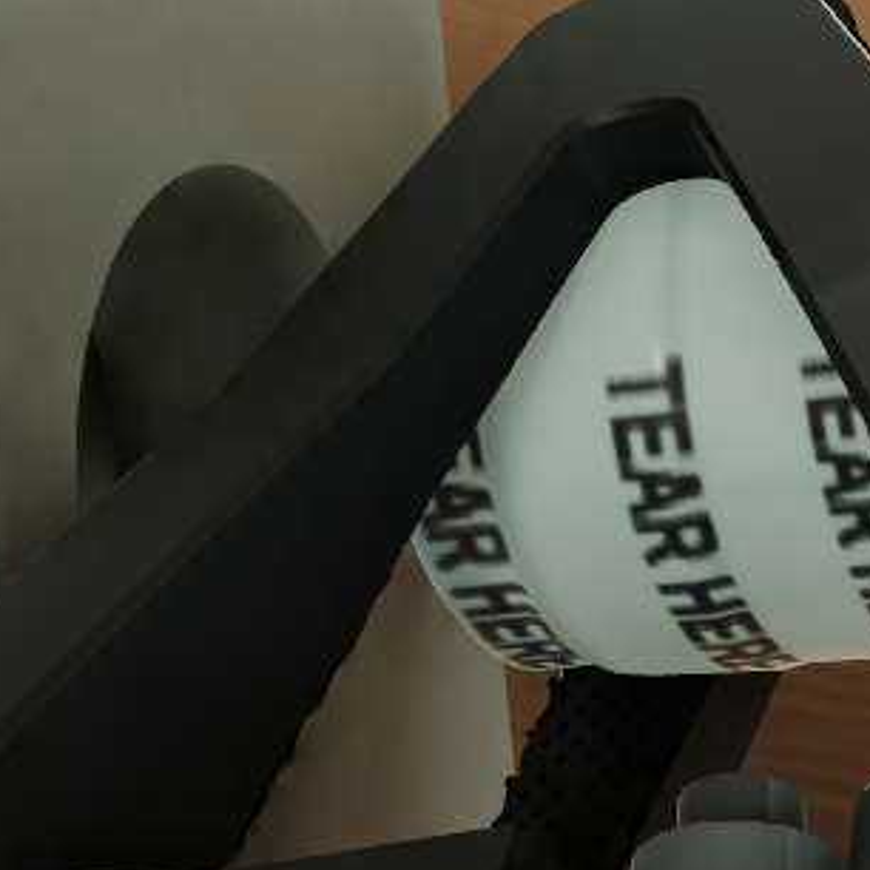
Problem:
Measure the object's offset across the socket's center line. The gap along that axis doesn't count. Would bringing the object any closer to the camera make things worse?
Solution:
No
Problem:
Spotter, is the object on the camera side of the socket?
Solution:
No
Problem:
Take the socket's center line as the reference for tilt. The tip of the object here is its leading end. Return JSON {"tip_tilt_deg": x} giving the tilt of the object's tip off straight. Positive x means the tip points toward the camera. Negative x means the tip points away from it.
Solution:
{"tip_tilt_deg": -8}
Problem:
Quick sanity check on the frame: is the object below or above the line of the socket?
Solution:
Above
